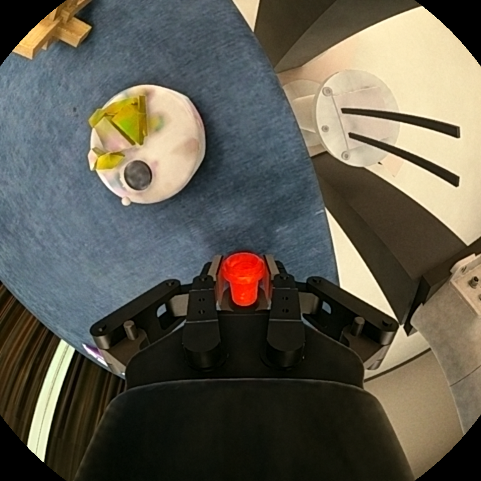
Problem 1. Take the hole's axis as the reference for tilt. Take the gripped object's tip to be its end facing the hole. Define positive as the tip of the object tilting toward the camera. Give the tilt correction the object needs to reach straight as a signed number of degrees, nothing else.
-11
